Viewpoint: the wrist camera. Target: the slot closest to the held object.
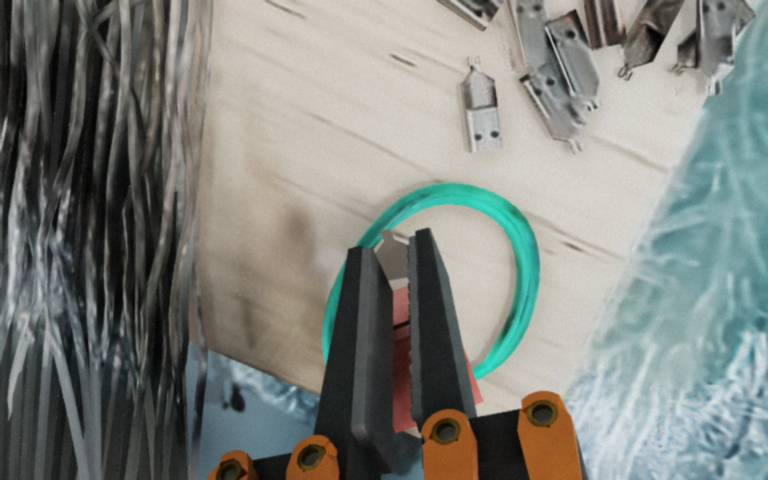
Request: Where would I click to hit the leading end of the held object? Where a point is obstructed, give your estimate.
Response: (404, 281)

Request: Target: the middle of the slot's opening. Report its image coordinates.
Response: (411, 321)

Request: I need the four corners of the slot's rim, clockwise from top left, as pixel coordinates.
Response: (392, 326), (430, 312), (431, 316), (392, 330)

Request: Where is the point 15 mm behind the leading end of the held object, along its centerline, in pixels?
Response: (388, 243)

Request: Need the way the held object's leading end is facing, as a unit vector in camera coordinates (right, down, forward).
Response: [0.33, 0.77, 0.55]

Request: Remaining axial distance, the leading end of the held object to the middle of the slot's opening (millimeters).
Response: 13 mm

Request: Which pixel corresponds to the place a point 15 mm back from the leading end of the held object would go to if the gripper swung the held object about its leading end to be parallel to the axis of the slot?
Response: (387, 236)

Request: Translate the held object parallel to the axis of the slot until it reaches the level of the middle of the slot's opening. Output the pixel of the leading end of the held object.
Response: (419, 320)

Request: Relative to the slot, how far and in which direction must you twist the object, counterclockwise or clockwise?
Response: Twist it 18° counterclockwise.

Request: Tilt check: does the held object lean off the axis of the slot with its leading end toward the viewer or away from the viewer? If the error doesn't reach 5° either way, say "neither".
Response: away

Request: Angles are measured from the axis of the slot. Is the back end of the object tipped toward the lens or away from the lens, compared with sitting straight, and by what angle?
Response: Toward the lens, 25°

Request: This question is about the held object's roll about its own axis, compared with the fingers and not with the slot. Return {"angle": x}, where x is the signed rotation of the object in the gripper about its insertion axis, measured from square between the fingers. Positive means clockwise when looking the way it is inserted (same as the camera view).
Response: {"angle": 6}

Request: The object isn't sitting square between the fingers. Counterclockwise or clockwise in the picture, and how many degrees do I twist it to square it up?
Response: Counterclockwise, 6°
